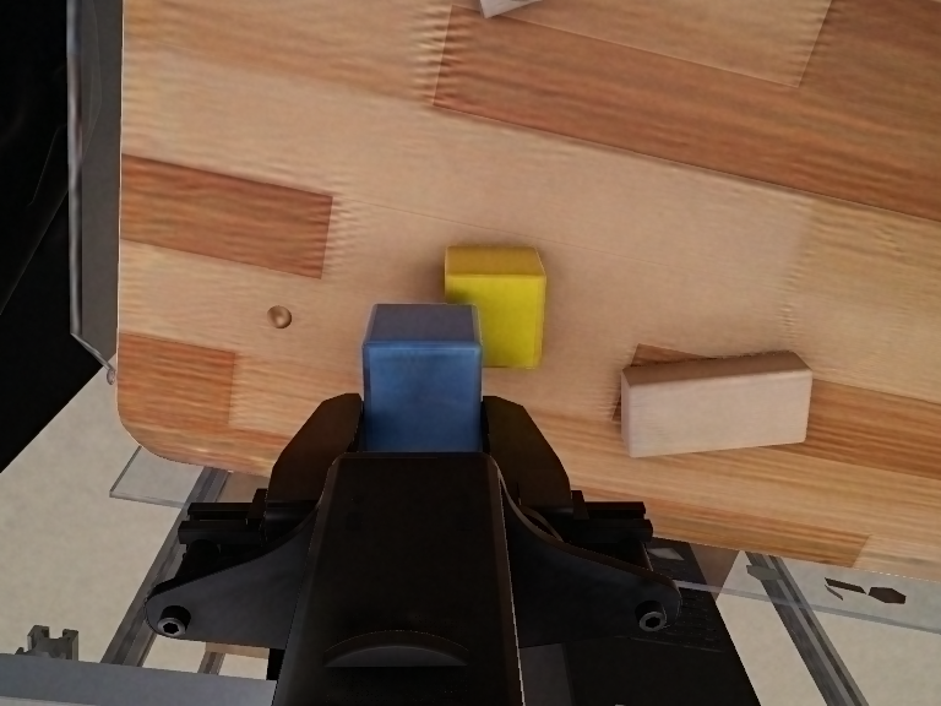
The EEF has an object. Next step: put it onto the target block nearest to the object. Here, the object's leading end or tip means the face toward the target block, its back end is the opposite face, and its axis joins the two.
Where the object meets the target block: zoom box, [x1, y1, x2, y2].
[210, 170, 630, 590]
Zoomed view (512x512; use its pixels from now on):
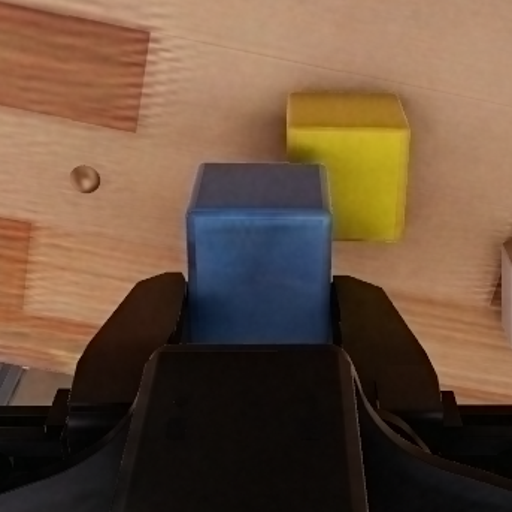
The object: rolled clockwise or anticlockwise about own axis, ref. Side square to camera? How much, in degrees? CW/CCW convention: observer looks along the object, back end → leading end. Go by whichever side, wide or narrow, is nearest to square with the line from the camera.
3° anticlockwise
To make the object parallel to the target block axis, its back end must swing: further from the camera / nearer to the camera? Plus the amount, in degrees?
0°
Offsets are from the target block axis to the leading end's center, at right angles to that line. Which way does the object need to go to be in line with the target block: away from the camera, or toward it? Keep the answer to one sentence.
It needs to go toward the camera.
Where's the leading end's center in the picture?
(262, 279)
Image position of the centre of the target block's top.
(347, 187)
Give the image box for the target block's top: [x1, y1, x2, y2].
[286, 126, 411, 244]
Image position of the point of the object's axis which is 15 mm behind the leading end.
(261, 311)
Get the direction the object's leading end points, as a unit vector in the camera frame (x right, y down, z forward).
[-0.03, -0.42, 0.91]
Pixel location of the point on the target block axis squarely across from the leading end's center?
(349, 208)
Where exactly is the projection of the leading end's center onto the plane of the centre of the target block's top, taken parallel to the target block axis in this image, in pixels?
(264, 256)
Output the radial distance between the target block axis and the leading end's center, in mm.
27.7
